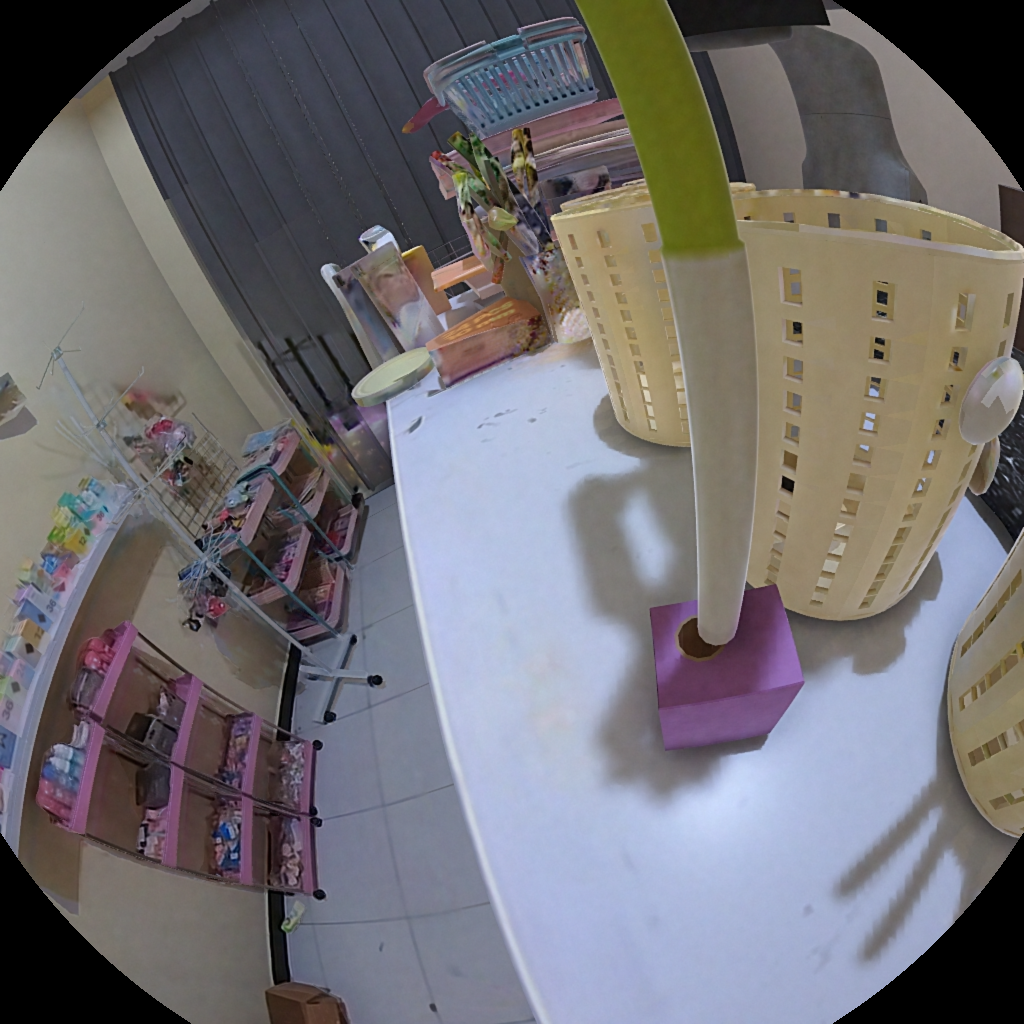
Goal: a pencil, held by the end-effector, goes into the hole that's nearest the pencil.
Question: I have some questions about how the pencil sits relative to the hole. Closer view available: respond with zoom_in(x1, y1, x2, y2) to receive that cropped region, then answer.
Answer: zoom_in(590, 540, 770, 720)
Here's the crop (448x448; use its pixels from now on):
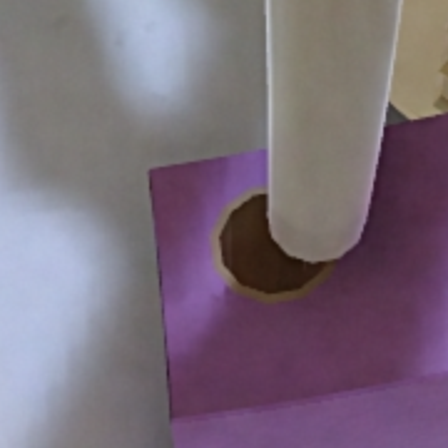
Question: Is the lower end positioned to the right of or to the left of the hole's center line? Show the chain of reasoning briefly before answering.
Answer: Lower end at [315, 227], hole at [275, 241]
Gap along the axis ≈ 4.6 mm
Pushed straight in, it lands at [312, 255]
Its miss has a component of 37.9 px right
Scale that way ≈ 12.48 px/mm
Offset = 37.9 / 12.48 = 3.0 mm
So: Right
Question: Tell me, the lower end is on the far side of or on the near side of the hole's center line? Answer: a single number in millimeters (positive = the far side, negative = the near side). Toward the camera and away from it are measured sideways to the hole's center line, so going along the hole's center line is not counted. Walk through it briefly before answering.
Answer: Lower end at [315, 227], hole at [275, 241]
Gap along the axis ≈ 4.6 mm
Pushed straight in, it lands at [312, 255]
Its miss has a component of 12.7 px to the near side
Scale that way ≈ 11.48 px/mm
Offset = 12.7 / 11.48 = 1.1 mm
So: -1.1
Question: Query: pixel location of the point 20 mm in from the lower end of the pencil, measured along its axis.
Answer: [330, 60]
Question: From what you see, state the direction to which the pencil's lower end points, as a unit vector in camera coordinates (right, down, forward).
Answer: [0.33, 0.71, 0.62]
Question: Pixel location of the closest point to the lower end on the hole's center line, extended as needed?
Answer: [277, 213]
